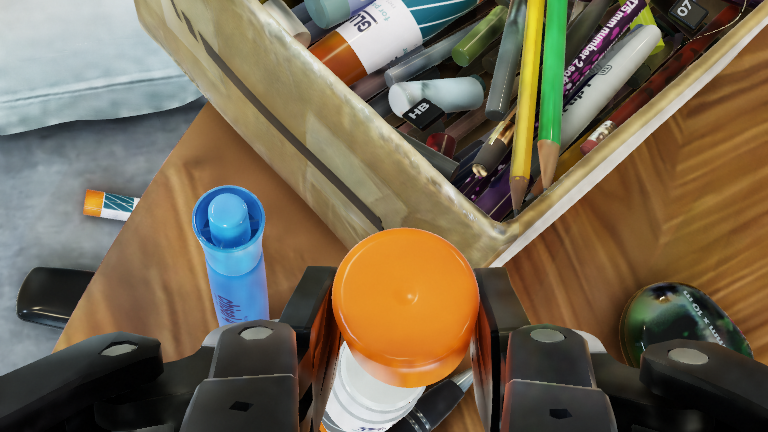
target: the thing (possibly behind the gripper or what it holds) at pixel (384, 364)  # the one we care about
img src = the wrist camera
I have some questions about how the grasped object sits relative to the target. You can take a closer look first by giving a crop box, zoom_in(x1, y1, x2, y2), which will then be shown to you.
zoom_in(290, 232, 490, 432)
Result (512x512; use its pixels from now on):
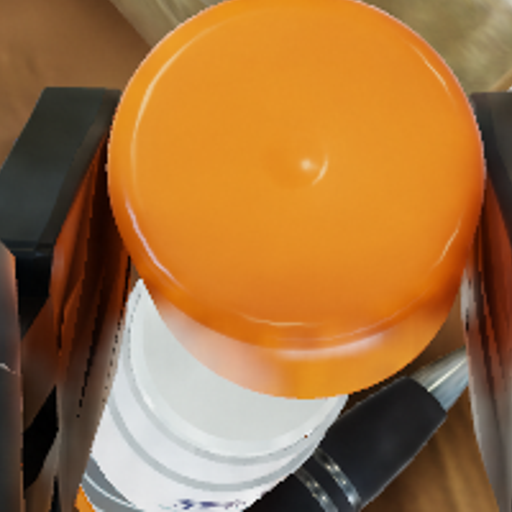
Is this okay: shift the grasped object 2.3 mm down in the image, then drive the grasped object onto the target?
Not yet. Swing the grasped object's top 10° right, pivoting on its lower end. Then make that move, and slide it straight on.
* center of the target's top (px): (242, 339)
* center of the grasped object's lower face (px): (301, 236)
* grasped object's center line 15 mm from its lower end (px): (302, 193)
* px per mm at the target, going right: 9.7
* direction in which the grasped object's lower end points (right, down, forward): [0.03, 0.37, 0.93]
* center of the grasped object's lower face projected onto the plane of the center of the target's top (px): (242, 317)
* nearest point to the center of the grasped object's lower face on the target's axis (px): (301, 263)
